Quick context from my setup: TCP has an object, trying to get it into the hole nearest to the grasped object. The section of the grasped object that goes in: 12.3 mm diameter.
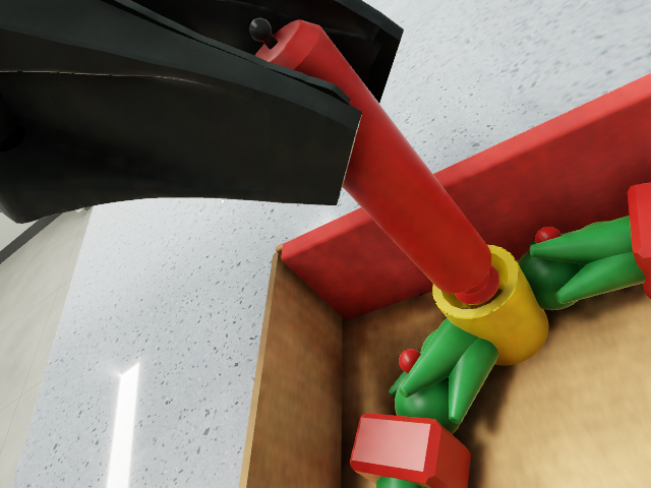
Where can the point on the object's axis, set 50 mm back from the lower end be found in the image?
(370, 158)
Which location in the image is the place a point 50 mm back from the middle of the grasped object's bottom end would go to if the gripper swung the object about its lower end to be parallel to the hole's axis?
(386, 150)
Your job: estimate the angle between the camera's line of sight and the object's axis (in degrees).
41.1 degrees
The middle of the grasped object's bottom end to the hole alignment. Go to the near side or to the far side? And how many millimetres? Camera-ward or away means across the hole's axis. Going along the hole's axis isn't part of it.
Far side, 5.0 mm
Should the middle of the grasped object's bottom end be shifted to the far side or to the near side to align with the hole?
Far side
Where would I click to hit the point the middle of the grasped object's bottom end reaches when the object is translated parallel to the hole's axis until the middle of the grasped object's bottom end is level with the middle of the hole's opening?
(482, 291)
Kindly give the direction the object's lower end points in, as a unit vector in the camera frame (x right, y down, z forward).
[0.62, 0.57, 0.55]
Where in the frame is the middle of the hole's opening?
(473, 279)
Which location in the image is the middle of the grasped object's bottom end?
(478, 286)
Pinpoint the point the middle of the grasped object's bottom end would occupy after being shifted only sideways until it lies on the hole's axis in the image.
(470, 274)
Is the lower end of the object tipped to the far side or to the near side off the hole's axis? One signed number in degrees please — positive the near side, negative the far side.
1.4
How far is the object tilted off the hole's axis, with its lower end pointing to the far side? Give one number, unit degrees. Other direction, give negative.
-1.4
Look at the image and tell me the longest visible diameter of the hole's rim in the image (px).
70 px
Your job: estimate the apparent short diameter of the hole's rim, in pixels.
53 px
